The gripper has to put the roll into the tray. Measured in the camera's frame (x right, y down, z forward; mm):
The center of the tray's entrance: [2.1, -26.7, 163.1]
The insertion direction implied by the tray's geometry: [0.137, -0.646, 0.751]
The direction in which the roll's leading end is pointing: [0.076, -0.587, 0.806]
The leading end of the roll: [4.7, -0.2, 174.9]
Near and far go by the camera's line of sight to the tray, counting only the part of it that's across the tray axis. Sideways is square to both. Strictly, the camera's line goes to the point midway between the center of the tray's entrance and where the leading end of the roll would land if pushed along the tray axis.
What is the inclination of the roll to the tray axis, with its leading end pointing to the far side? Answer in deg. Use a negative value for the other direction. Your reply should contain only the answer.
5
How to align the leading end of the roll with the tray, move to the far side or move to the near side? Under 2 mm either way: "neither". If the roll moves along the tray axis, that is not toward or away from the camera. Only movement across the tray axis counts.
near side
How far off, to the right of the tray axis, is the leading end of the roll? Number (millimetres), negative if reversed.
7.9
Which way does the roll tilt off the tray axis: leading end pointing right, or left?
left
